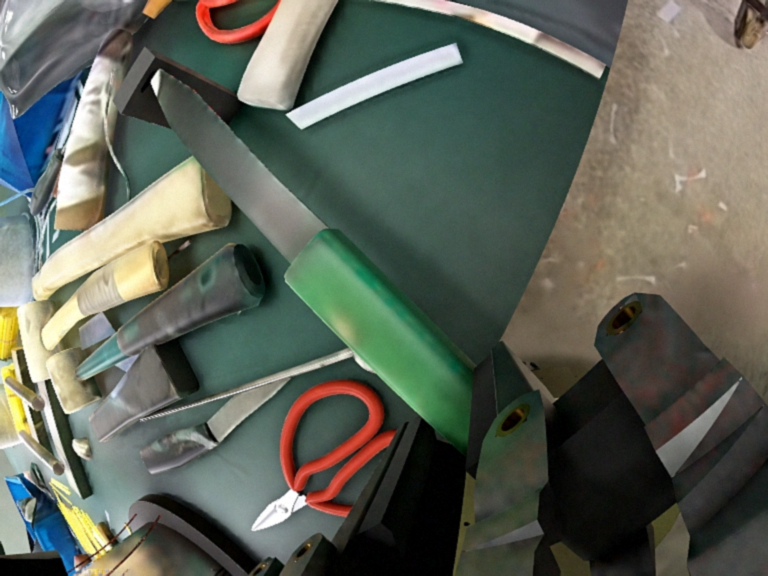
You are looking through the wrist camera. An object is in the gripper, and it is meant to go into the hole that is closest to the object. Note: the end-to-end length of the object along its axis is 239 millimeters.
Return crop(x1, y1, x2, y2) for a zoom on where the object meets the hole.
crop(120, 10, 220, 110)
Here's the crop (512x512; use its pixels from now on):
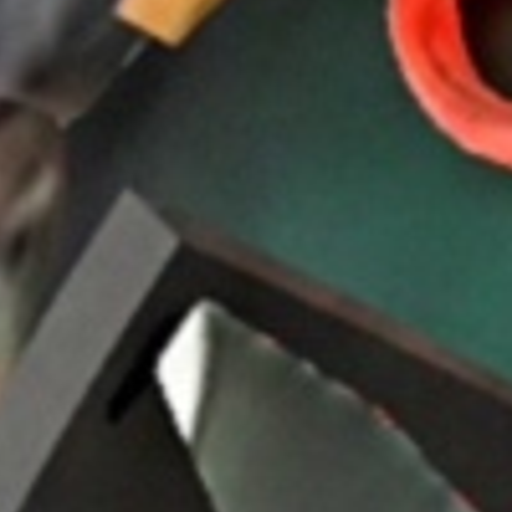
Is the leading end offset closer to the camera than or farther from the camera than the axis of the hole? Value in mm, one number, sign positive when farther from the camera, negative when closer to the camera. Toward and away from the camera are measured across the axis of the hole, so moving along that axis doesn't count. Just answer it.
-1
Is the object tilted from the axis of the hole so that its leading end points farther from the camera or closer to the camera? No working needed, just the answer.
closer
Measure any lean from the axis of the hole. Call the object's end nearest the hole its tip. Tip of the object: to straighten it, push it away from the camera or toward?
Away
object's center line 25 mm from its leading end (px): x=288, y=447
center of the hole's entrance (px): x=143, y=369
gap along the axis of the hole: 3 mm
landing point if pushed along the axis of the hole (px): x=174, y=326
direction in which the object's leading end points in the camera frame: [-0.71, -0.70, 0.07]
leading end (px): x=183, y=336
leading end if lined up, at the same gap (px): x=151, y=379
